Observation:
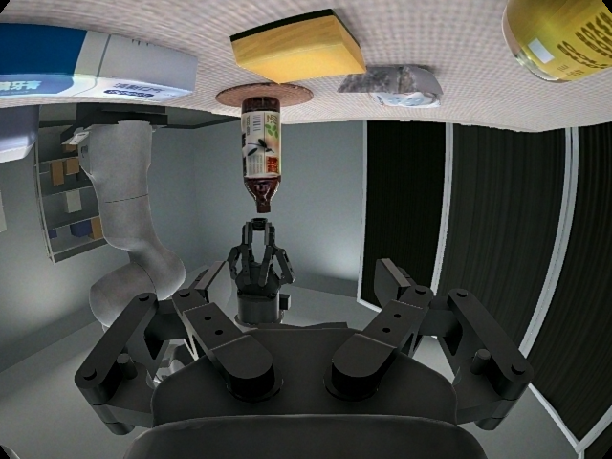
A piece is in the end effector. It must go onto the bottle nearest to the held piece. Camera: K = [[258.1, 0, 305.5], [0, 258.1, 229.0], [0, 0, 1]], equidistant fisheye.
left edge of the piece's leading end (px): (250, 219)
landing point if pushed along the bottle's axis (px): (258, 211)
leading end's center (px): (258, 219)
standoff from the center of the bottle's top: 14.3 mm
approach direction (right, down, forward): [-0.01, -0.96, -0.27]
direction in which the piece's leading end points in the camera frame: [0.00, -0.97, -0.25]
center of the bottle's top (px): (263, 211)
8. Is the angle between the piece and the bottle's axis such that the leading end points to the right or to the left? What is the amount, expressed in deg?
1° right
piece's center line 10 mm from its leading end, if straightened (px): (259, 225)
